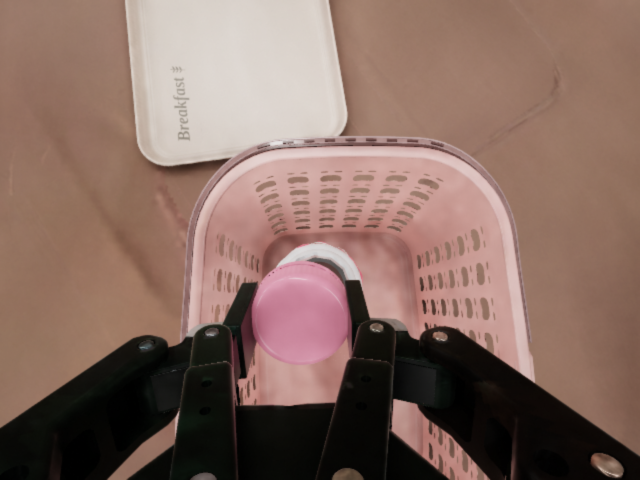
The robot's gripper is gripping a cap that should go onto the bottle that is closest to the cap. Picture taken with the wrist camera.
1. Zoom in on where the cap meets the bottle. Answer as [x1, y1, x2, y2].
[220, 220, 400, 400]
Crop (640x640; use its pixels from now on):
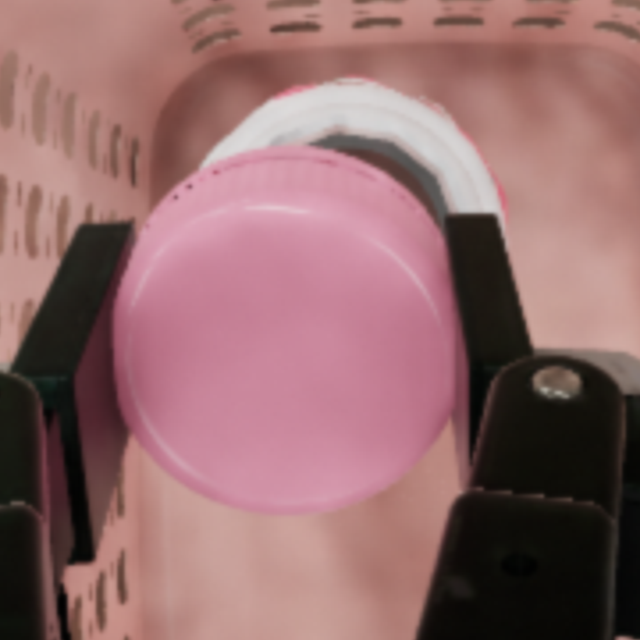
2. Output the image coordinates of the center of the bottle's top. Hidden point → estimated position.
(348, 240)
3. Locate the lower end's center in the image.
(291, 302)
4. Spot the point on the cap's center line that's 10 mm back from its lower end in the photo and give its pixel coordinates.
(287, 341)
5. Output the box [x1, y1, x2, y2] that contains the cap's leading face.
[125, 145, 457, 449]
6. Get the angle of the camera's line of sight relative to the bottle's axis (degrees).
1
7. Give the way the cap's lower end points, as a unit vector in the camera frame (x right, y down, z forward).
[0.00, -0.27, 0.96]
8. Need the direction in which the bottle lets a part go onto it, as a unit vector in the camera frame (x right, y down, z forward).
[-0.01, 0.14, 0.99]
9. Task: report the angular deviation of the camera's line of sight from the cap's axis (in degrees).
26
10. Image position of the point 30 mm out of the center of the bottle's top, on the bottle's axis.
(348, 237)
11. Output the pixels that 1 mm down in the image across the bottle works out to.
7.4
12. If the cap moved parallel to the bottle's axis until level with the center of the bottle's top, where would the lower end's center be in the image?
(297, 297)
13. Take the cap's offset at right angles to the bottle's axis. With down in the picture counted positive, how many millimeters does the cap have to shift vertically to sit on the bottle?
-7.7 mm
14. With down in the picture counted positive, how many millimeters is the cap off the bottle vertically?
7.7 mm
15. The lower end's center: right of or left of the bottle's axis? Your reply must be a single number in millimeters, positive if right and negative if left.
-6.9
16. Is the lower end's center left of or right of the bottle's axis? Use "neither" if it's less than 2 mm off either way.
Left
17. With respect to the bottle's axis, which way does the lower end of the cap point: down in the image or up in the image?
Up
